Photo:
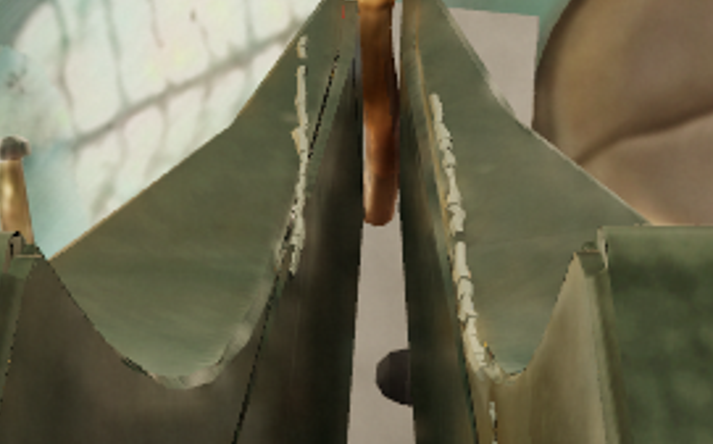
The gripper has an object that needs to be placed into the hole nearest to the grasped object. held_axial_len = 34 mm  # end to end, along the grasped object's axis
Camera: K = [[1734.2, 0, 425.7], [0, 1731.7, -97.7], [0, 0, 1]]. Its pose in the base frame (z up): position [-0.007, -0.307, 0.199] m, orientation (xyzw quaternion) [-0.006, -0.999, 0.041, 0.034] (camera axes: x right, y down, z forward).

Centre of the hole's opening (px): [411, 376]
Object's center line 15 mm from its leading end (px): [377, 105]
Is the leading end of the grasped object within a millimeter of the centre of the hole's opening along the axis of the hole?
No
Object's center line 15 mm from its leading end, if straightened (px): [380, 107]
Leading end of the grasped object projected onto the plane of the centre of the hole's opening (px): [372, 353]
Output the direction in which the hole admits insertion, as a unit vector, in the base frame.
[0.00, 0.70, -0.72]
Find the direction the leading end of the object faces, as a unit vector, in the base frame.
[-0.02, 0.71, -0.70]
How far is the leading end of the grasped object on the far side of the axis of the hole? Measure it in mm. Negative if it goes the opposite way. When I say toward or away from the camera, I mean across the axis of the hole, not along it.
3
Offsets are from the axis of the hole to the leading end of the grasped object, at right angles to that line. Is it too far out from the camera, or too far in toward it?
Too far out from the camera, 3 mm.
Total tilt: 1 degree
